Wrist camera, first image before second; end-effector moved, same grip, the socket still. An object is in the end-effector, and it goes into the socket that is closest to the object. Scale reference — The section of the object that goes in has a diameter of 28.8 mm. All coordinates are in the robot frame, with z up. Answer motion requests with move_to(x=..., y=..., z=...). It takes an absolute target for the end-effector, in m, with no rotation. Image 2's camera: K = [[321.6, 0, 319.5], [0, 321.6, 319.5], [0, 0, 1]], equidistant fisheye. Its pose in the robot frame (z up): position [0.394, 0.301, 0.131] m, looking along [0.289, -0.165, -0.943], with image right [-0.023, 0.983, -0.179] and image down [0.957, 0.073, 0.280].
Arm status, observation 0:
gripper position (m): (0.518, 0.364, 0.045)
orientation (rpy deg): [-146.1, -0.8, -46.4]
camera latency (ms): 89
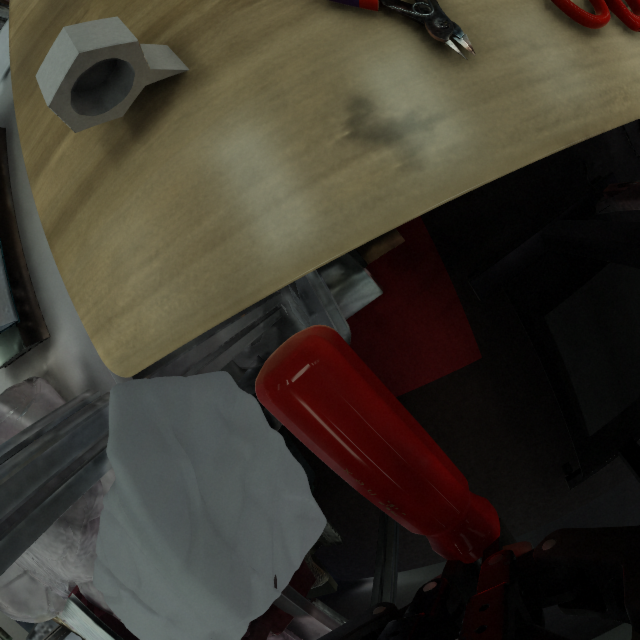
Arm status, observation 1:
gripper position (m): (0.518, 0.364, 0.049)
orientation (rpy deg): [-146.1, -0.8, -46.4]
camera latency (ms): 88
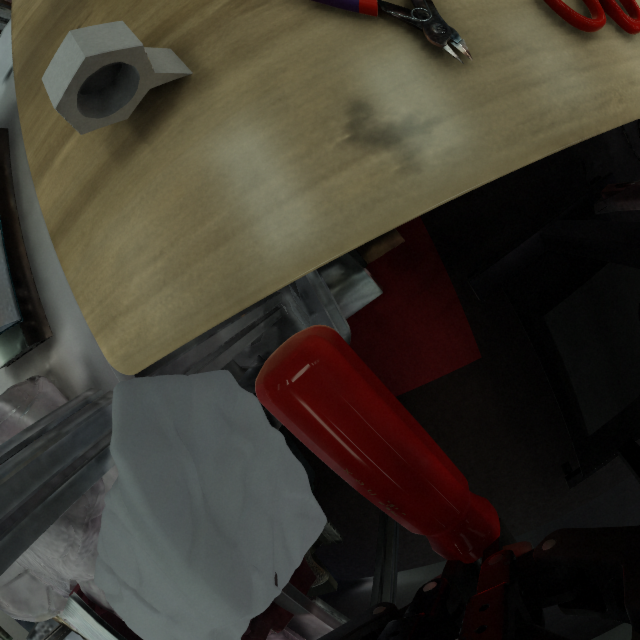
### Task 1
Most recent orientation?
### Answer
[-146.1, -0.8, -46.4]
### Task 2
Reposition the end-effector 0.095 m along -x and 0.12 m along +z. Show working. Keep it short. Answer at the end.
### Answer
Now at (0.518, 0.364, 0.049)
Move by (-0.095, 0.000, 0.120)
x: 0.518 - 0.095 = 0.423
y: 0.364 + 0.000 = 0.364
z: 0.049 + 0.120 = 0.169
Final answer: move_to(x=0.423, y=0.364, z=0.169)
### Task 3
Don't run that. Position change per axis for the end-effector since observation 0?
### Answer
(0.000, 0.000, 0.004)
